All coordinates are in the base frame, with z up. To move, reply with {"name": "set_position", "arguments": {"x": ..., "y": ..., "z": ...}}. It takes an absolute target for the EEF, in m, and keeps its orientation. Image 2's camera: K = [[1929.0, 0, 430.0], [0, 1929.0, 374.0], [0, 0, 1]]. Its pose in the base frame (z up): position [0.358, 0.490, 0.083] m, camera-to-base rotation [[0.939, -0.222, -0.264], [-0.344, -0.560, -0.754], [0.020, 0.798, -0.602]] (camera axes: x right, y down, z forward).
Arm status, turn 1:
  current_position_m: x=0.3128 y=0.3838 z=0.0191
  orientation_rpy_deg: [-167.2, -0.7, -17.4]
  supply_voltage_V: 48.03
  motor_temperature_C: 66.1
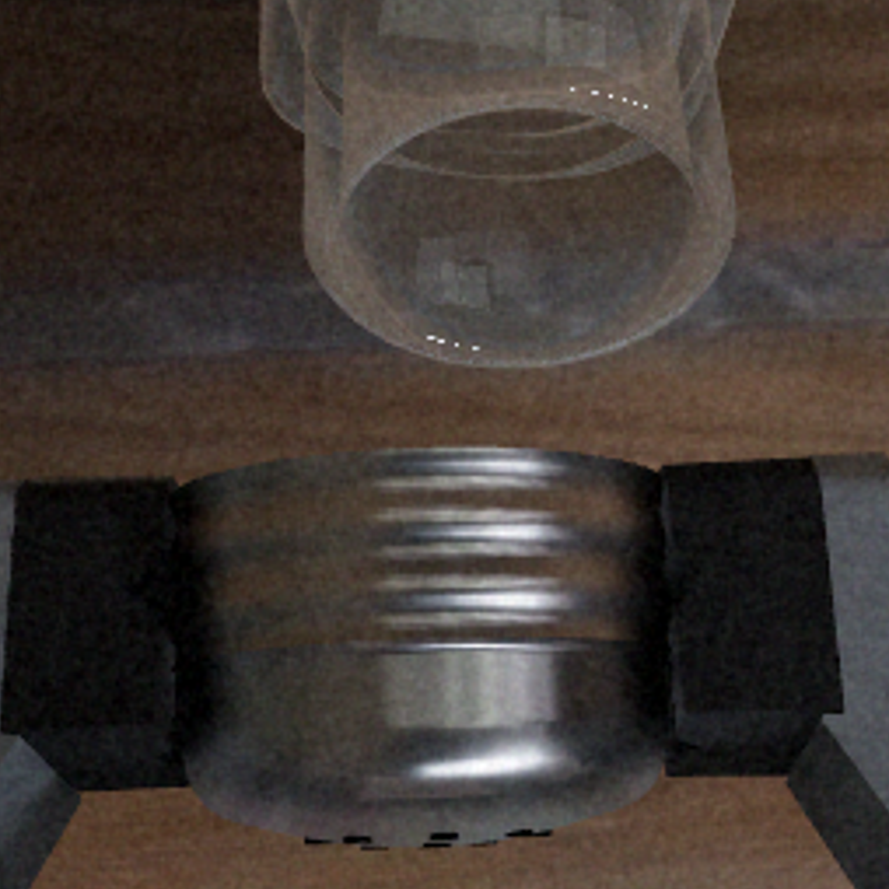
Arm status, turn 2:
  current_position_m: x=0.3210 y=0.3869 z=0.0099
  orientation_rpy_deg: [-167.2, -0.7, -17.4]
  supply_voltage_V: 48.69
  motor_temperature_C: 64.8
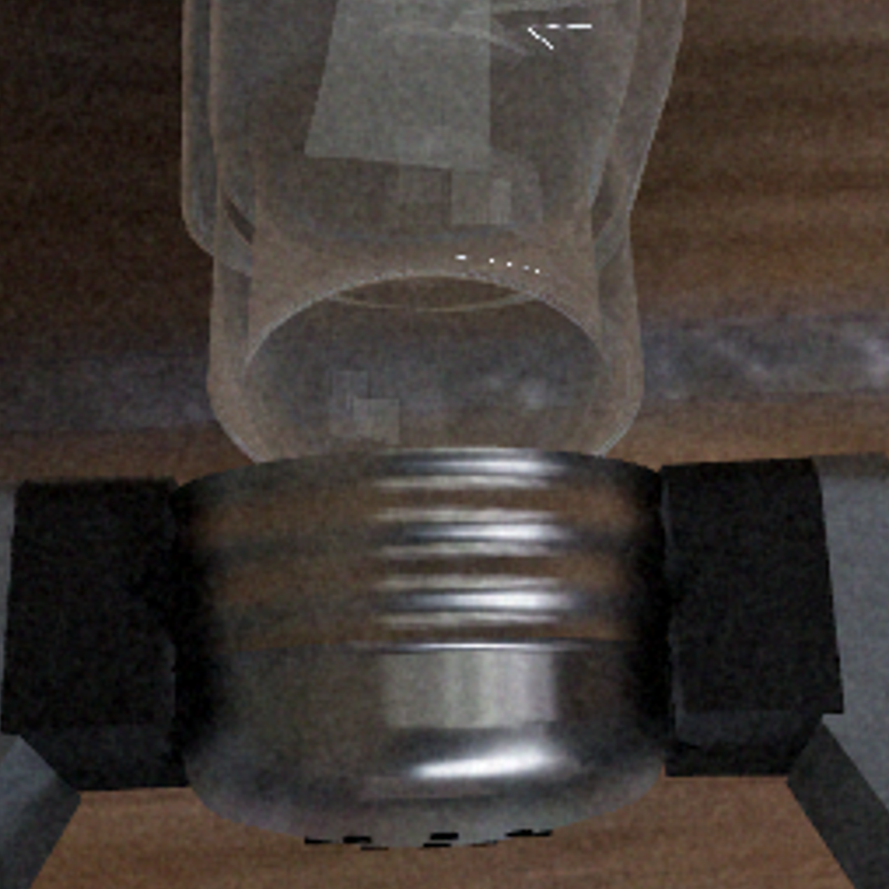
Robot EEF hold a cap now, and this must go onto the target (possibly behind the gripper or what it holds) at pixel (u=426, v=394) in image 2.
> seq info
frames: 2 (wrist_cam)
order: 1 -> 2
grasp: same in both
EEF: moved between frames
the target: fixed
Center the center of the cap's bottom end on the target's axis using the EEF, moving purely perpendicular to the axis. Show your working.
Now at x=0.3210 y=0.3869 z=0.0099
Move by x=0.0006 y=-0.0006 z=0.0000
x: 0.3210 + 0.0006 = 0.3216
y: 0.3869 - 0.0006 = 0.3863
z: 0.0099 + 0.0000 = 0.0099
Final answer: {"name": "set_position", "arguments": {"x": 0.3216, "y": 0.3863, "z": 0.0099}}
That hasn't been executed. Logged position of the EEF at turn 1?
x=0.3128 y=0.3838 z=0.0191
